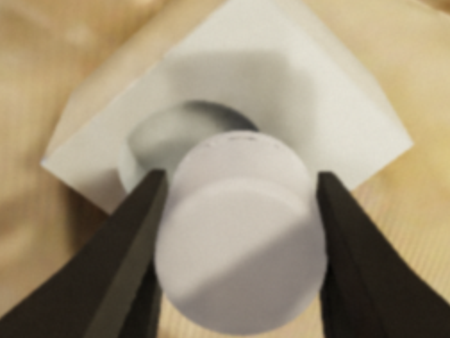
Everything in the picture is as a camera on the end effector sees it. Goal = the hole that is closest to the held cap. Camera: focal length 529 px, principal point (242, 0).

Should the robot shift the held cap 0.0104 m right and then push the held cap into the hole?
Not yet. That move goes the wrong way. Swing the held cap's back end 4 deg right and 12 deg away from the camera, pivoting on its leading end. Shift the held cap 0.0104 m left. Then push it straight in.
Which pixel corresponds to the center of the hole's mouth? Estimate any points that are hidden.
(194, 165)
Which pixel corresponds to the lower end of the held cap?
(241, 197)
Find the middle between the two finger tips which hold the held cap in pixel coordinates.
(242, 193)
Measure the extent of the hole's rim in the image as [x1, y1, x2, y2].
[117, 100, 268, 223]
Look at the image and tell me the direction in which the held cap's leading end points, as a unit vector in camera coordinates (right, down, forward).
[0.01, -0.17, 0.99]
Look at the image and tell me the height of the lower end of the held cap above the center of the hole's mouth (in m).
0.0119 m
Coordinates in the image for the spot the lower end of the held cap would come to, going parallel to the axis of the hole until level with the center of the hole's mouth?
(238, 161)
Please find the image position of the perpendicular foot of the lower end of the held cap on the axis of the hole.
(193, 201)
